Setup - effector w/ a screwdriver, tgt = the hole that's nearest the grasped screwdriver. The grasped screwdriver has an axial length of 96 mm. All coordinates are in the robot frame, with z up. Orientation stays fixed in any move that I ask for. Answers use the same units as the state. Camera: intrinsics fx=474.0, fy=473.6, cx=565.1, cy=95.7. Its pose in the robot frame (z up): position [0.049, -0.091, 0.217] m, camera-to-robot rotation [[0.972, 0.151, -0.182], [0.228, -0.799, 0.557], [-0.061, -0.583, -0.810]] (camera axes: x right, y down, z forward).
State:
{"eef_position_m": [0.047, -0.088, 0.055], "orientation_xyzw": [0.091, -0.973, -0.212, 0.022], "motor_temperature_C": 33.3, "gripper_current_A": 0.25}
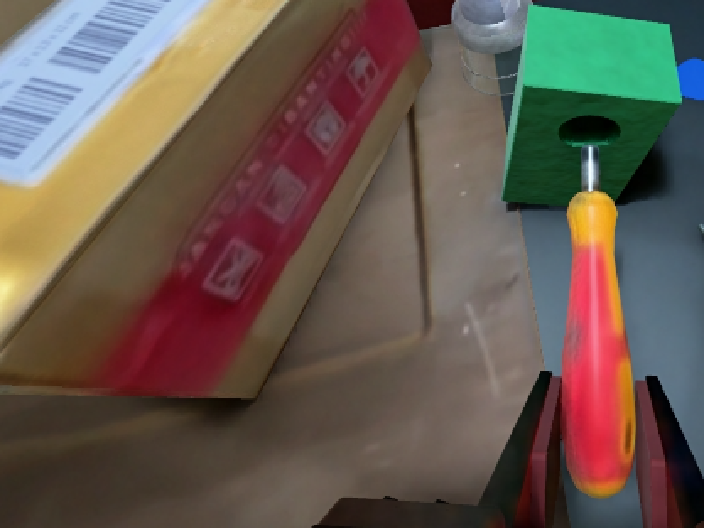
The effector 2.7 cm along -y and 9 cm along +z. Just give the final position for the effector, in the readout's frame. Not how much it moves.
[0.047, -0.115, 0.145]
